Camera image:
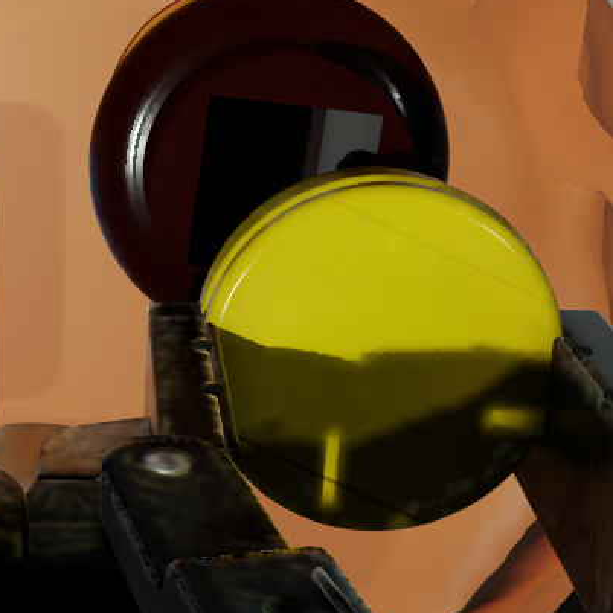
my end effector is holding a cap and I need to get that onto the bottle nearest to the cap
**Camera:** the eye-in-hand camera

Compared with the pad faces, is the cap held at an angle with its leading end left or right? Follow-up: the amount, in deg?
2 degrees right

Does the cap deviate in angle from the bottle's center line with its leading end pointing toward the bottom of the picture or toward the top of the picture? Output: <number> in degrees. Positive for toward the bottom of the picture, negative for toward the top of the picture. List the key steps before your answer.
Leading end at x=362, y=333
10 mm back along its center line: x=375, y=355
If it were straight, that would be at x=375, y=353
The difference has a component of 1.6 px toward the bottom of the picture
At about 8.6 px/mm, that's 1.6 / 8.6 = 0.2 mm
Its back end leans asin(0.2 / 10) = 1° that way, so its leading end points toward the top of the picture
Answer: -1

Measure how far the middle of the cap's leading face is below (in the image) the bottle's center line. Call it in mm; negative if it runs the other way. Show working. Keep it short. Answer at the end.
Leading end at x=362, y=333, bottle at x=283, y=191
Gap along the axis ≈ 8.1 mm
Pushed straight on, it lands at x=353, y=318
Its miss has a component of 126.5 px toward the bottom of the picture
Scale that way ≈ 7.99 px/mm
Offset = 126.5 / 7.99 = 15.8 mm
Answer: 15.8
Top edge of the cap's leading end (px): x=373, y=166
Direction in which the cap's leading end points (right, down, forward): [0.06, -0.28, 0.96]
